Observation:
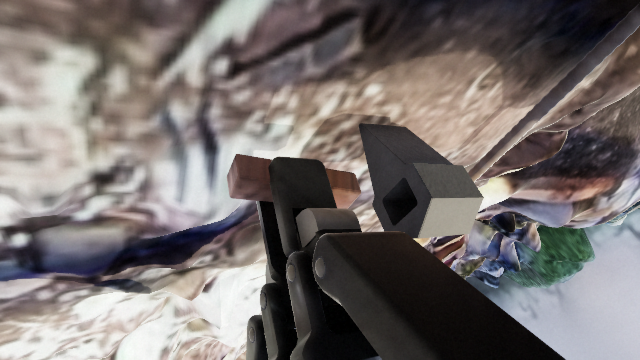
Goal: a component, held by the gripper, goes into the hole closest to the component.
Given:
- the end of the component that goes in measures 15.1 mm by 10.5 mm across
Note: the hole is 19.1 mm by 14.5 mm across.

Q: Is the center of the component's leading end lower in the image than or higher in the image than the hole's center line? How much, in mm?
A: higher, 4.3 mm
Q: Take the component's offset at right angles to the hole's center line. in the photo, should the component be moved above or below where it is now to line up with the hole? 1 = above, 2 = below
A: 2
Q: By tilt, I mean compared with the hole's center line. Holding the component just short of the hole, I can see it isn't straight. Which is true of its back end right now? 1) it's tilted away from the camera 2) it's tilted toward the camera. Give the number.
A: 1
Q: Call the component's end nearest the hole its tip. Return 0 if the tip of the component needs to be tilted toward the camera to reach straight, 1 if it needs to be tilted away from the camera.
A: 1
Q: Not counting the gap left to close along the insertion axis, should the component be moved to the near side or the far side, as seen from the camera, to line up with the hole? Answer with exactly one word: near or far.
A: near
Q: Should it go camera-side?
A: Yes.
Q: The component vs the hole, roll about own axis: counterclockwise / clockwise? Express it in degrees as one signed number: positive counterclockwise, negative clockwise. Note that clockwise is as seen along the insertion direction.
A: -3
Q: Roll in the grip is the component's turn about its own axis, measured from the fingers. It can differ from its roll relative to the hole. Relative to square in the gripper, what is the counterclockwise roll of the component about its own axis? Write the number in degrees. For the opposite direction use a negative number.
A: 0
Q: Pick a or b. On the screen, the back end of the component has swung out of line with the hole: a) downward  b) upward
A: b
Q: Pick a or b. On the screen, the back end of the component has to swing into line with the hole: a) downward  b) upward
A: a
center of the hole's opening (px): (398, 201)
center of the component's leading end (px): (352, 192)
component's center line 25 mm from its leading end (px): (299, 186)
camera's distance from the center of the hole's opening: 17.4 cm
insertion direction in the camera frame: [0.84, 0.01, 0.54]
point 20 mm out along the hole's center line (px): (364, 202)
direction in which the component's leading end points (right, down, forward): [0.87, 0.11, 0.47]
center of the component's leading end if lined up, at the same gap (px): (359, 202)
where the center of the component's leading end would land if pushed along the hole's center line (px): (391, 192)
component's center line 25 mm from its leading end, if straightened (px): (301, 192)
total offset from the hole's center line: 6.3 mm
